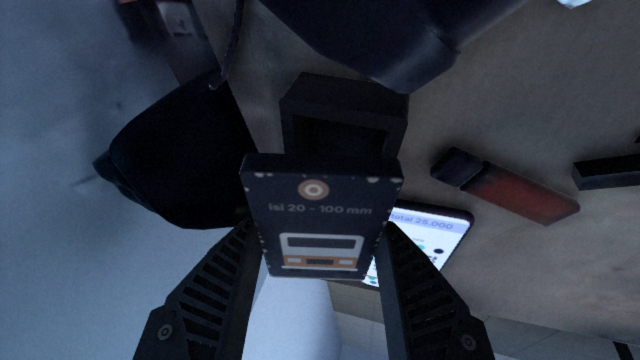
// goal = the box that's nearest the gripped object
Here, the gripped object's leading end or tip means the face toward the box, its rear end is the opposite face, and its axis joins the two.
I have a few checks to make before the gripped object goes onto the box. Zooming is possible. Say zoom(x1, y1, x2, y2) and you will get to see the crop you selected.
zoom(210, 0, 550, 340)
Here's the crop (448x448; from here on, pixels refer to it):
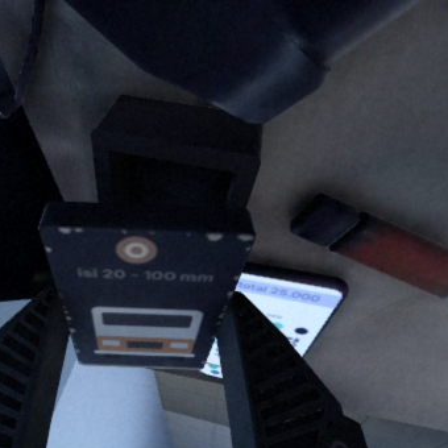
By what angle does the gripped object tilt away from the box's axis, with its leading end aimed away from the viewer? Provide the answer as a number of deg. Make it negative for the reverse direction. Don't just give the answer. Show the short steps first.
If it were straight, the gripped object would be seen about 59° from end-on
It's seen about 57° from end-on
Its rear end leans 59 - 57 = 2° toward the viewer, so its leading end points away from the viewer
=> 2
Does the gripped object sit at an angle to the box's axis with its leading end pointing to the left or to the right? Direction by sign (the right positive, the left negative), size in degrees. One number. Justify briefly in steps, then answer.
Leading end at [144, 296]
10 mm back along its center line: [143, 319]
If it were straight, that would be at [136, 318]
The difference has a component of 6.4 px to the right
At about 2.72 px/mm, that's 6.4 / 2.72 = 2.4 mm
Its rear end leans asin(2.4 / 10) = 14° that way, so its leading end points to the left
=> -14
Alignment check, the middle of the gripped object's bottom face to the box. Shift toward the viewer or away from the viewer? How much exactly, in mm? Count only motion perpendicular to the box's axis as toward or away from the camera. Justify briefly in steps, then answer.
Leading end at [144, 296], box at [163, 236]
Gap along the axis ≈ 30.2 mm
Pushed straight on, it lands at [162, 240]
Its miss has a component of 3.8 px away from the viewer
Scale that way ≈ 1.48 px/mm
Offset = 3.8 / 1.48 = 2.6 mm
=> toward, 2.6 mm
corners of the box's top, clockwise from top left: [88, 126], [264, 156], [212, 308], [106, 282]
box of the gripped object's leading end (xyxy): [43, 200, 252, 351]
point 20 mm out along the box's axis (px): [152, 272]
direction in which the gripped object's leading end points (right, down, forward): [0.03, -0.73, 0.68]
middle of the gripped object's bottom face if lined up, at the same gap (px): [145, 293]
